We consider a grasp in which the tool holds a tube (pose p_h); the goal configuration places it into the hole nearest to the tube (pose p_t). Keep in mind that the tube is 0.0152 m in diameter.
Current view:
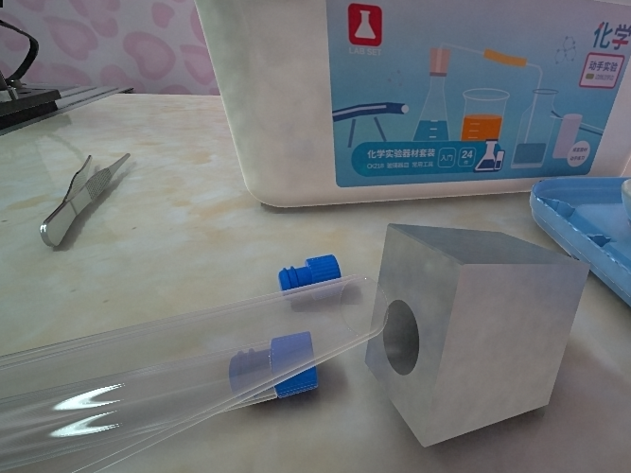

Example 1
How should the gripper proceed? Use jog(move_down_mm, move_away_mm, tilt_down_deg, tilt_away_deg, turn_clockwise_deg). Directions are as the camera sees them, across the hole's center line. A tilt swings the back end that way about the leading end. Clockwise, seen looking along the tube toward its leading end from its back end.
jog(7.8, -4.4, -12, 25, 0)
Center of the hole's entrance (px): (399, 336)
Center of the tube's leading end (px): (362, 306)
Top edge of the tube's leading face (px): (355, 274)
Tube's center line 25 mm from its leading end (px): (267, 339)
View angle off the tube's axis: 42 deg
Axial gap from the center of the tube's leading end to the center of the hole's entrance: 6.9 mm
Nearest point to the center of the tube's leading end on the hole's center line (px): (372, 340)
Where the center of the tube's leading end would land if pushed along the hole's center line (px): (388, 304)
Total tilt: 28 deg
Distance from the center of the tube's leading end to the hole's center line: 8.9 mm
